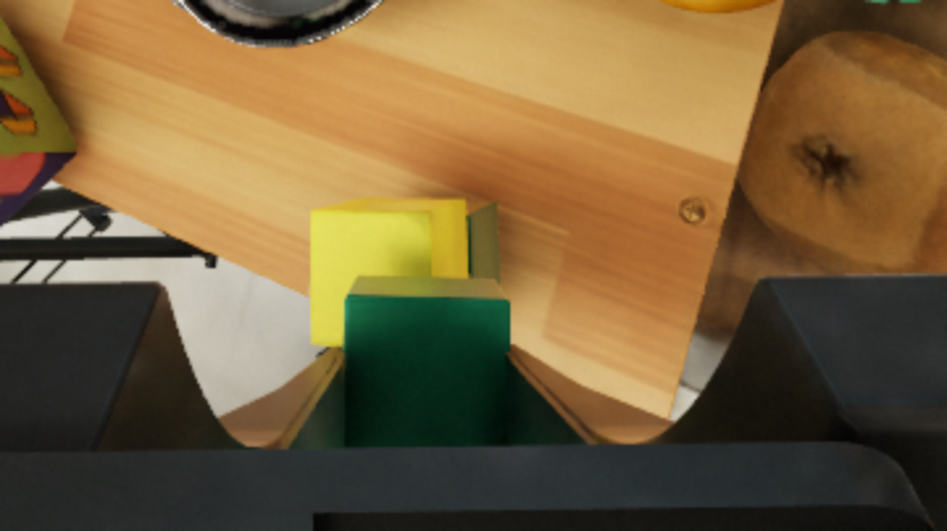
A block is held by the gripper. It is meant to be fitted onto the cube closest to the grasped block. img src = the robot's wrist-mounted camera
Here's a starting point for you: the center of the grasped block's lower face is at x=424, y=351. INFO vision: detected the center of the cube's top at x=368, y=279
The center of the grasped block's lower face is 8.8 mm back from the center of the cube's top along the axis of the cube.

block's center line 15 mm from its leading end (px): x=425, y=368
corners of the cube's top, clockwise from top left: x=308, y=209, x=429, y=211, x=434, y=355, x=309, y=346
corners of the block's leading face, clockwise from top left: x=356, y=274, x=495, y=278, x=495, y=431, x=350, y=427
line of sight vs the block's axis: 11 degrees
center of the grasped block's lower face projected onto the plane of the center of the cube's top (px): x=437, y=339
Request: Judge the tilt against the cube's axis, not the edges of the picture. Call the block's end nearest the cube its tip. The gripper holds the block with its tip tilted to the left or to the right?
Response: The tip is tilted to the left.
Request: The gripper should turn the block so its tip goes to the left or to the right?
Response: So the tip goes to the right.
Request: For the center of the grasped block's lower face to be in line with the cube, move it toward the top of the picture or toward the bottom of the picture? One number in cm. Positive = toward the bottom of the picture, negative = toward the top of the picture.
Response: -1.11
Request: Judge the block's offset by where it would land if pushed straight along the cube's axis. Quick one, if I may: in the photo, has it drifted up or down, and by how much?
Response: Down, 11.1 mm
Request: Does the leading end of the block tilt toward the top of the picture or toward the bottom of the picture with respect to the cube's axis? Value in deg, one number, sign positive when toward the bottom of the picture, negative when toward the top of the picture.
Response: 5
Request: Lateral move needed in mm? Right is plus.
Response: -16.1 mm
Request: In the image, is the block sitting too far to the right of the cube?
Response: Yes
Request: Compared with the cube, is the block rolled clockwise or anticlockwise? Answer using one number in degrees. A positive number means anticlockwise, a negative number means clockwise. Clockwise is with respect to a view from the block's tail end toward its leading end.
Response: -2
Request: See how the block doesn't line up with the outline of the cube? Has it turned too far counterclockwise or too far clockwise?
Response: clockwise
